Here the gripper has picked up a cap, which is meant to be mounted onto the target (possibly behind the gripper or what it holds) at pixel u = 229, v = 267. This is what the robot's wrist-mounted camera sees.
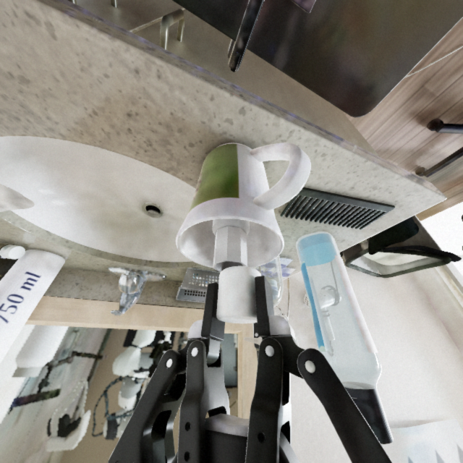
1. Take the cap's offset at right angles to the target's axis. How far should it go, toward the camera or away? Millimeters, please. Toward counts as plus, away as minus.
+4.0 mm
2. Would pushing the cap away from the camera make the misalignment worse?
Yes
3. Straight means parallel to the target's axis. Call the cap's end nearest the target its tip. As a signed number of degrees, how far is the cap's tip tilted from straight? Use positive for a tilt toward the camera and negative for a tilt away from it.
-3°
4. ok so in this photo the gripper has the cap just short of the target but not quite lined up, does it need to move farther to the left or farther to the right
farther to the left
